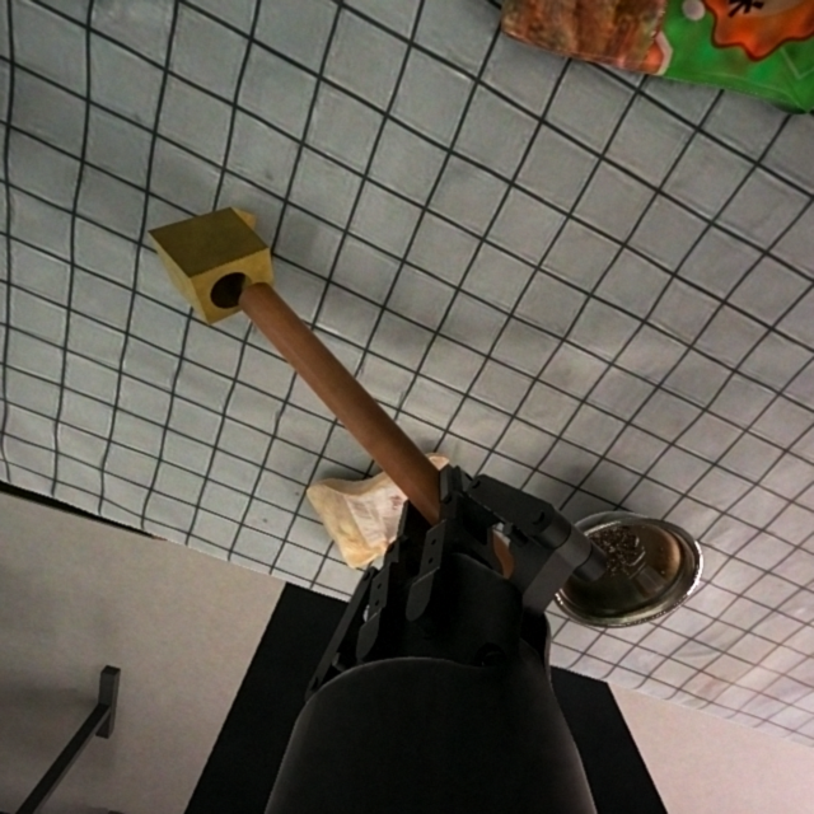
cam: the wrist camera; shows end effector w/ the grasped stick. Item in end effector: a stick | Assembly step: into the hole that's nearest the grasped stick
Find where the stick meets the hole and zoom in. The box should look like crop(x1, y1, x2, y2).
crop(180, 230, 350, 400)
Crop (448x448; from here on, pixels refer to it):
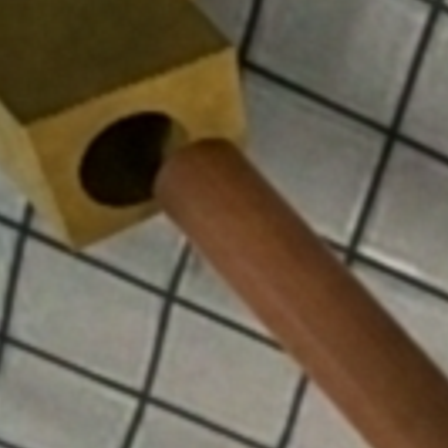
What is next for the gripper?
Move the stick 9 mm left and 18 mm towards the camera. Then push it straight in.
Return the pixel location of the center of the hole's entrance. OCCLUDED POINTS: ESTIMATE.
(137, 161)
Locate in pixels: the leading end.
(198, 176)
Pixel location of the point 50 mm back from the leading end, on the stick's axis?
(319, 311)
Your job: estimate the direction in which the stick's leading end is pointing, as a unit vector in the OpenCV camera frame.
[-0.67, -0.72, 0.15]
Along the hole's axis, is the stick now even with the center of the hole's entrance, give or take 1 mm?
yes
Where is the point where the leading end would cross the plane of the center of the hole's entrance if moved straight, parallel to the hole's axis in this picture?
(198, 177)
